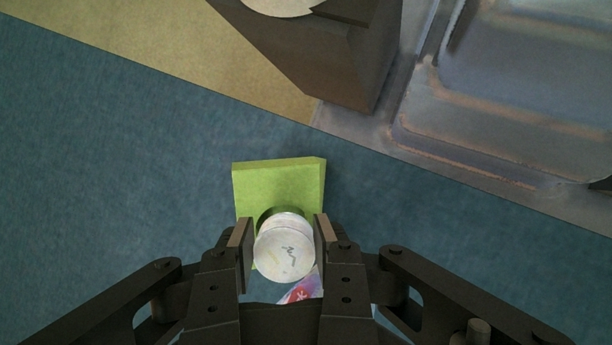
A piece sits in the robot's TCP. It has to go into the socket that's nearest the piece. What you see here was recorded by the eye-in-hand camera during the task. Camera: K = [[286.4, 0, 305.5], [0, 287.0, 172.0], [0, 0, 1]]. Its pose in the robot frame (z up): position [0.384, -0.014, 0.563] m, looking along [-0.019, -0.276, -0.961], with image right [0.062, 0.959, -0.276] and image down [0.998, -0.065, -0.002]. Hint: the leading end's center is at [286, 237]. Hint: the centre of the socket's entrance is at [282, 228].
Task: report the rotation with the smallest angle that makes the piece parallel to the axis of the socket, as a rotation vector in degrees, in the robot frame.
[-12, 7, 1]

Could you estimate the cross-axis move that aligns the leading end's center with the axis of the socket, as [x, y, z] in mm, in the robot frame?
[1.7, -0.6, -0.4]

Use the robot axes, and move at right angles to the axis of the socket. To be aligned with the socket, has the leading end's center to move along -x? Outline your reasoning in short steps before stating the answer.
Move right ≈ -0.8 mm, along [-0.21, 0.90, -0.39]
Move to the far side ≈ 1.6 mm, along [0.91, 0.04, -0.42]
x: -0.8 × -0.21 + 1.6 × 0.91 = 1.6 mm
Answer: No

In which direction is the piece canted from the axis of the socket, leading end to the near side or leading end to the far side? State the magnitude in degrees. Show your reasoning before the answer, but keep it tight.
Leading end at [286, 237]
20 mm back along its center line: [283, 254]
If it were straight, that would be at [292, 257]
The difference has a component of 4.6 px to the near side
At about 1.57 px/mm, that's 4.6 / 1.57 = 2.9 mm
Its back end leans asin(2.9 / 20) = 8° that way, so its leading end points to the far side
Answer: Far side, 8°

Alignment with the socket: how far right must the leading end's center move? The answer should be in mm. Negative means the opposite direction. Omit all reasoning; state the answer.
-0.8

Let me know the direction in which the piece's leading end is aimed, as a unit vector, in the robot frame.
[-0.26, -0.25, -0.93]

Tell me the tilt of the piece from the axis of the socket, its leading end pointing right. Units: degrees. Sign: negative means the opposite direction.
11

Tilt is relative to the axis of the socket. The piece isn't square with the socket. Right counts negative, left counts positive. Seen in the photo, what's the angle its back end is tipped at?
11°
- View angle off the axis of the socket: 31°
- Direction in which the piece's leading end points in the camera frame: [0.00, -0.24, 0.97]
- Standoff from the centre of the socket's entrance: 13.5 mm
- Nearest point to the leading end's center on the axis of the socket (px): [285, 240]
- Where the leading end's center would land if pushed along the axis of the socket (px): [283, 225]
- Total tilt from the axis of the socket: 14°
